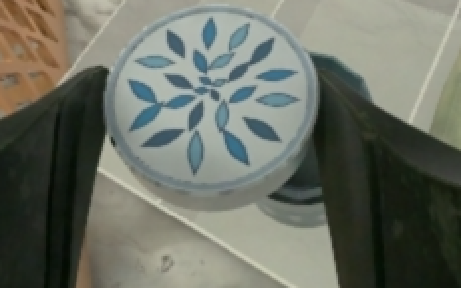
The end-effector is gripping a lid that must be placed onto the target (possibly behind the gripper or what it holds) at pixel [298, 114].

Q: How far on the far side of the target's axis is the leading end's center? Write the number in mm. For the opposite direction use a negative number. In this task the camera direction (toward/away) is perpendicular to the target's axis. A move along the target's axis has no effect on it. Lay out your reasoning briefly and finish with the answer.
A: Leading end at (214, 110), target at (298, 114)
Gap along the axis ≈ 27.7 mm
Pushed straight on, it lands at (228, 139)
Its miss has a component of 6.4 px toward the camera
Scale that way ≈ 2.5 px/mm
Offset = 6.4 / 2.5 = 2.6 mm
Final answer: -2.6
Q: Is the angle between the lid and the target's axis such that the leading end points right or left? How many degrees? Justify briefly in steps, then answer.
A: Leading end at (214, 110)
10 mm back along its center line: (212, 96)
If it were straight, that would be at (208, 97)
The difference has a component of 3.6 px right
At about 3.27 px/mm, that's 3.6 / 3.27 = 1.1 mm
Its back end leans asin(1.1 / 10) = 6° that way, so its leading end points left
Final answer: Left, 6 deg
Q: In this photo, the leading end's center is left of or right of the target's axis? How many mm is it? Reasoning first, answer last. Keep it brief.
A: Leading end at (214, 110), target at (298, 114)
Gap along the axis ≈ 27.7 mm
Pushed straight on, it lands at (228, 139)
Its miss has a component of 73.6 px left
Scale that way ≈ 2.66 px/mm
Offset = 73.6 / 2.66 = 27.7 mm
Final answer: Left, 27.7 mm
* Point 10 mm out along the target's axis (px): (297, 103)
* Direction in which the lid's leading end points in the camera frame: [0.05, 0.54, 0.84]
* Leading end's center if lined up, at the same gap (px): (295, 81)
